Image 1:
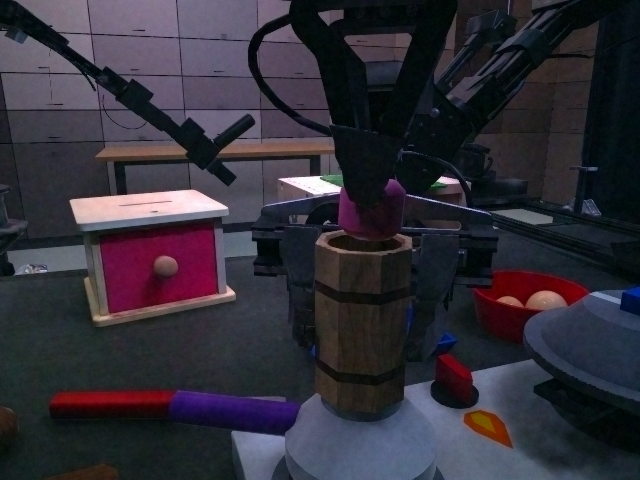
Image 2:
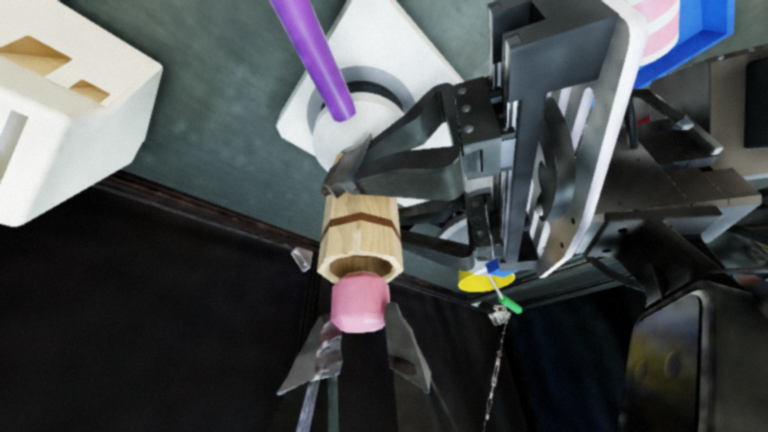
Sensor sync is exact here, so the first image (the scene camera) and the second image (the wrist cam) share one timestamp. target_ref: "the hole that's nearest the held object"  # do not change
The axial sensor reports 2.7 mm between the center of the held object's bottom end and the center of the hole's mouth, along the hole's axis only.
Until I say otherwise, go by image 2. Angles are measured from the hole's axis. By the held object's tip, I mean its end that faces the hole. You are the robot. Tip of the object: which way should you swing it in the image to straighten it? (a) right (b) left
a
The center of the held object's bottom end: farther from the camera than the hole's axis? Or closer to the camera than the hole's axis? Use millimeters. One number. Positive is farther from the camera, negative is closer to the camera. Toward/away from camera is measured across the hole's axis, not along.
2
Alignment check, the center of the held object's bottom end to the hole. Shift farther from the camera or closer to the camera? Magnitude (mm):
closer, 2 mm
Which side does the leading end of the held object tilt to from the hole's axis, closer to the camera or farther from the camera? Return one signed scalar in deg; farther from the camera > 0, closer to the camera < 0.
-3
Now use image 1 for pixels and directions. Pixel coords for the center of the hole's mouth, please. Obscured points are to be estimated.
(365, 240)
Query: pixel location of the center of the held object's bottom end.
(369, 235)
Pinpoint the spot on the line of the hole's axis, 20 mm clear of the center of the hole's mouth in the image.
(366, 196)
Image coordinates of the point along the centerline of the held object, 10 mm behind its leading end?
(371, 213)
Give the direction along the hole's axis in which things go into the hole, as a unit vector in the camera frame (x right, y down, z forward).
[0.00, 0.97, 0.26]
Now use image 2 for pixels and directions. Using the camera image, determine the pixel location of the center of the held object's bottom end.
(360, 277)
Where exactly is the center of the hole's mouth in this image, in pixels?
(360, 271)
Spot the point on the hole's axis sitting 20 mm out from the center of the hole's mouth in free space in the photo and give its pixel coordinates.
(360, 310)
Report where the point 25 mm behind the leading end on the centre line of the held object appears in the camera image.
(361, 329)
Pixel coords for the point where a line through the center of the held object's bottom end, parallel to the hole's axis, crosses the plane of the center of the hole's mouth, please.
(361, 273)
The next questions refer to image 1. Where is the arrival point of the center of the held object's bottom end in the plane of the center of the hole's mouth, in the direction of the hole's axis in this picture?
(369, 241)
